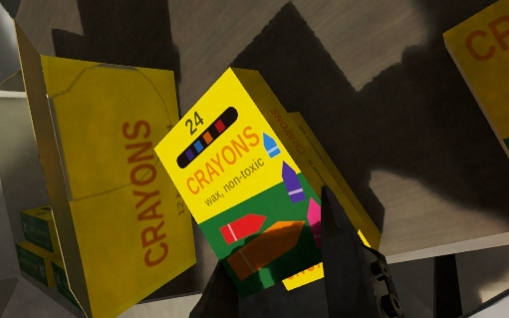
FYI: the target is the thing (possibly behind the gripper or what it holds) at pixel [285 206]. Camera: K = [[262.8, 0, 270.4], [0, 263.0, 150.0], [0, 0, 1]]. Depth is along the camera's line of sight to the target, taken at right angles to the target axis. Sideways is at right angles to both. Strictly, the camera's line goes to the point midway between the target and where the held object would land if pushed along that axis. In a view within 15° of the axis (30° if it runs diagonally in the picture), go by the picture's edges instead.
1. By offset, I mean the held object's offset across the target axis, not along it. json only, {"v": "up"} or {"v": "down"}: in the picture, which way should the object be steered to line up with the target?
{"v": "down"}

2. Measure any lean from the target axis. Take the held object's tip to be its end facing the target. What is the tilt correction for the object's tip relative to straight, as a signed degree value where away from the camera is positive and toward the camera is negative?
-5°

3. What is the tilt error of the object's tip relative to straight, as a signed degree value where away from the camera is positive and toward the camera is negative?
+5°
